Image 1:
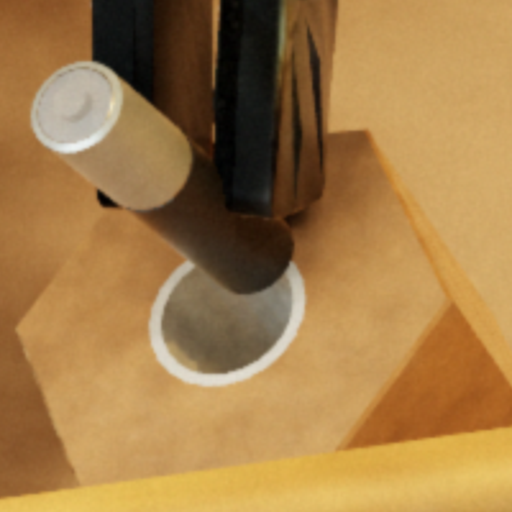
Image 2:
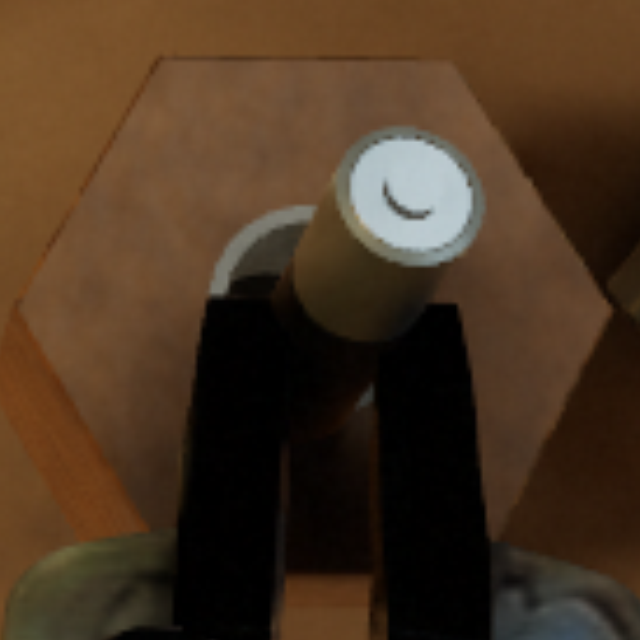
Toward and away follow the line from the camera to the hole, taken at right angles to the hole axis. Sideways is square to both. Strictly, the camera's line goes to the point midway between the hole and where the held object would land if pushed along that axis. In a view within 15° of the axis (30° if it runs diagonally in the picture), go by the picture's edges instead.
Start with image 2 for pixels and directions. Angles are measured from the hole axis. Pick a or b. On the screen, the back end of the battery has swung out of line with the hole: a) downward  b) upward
b
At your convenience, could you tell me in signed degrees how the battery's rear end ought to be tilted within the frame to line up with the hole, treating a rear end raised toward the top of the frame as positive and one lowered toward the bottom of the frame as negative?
-9°
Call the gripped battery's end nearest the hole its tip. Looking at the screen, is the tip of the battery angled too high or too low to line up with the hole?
Too low
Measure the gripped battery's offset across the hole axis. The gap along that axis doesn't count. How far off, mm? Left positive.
2.3 mm
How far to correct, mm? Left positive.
-2.3 mm
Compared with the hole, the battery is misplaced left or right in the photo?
Left
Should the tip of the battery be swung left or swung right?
It should be swung right.
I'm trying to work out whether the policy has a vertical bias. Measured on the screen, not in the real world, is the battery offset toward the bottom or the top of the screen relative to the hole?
Bottom
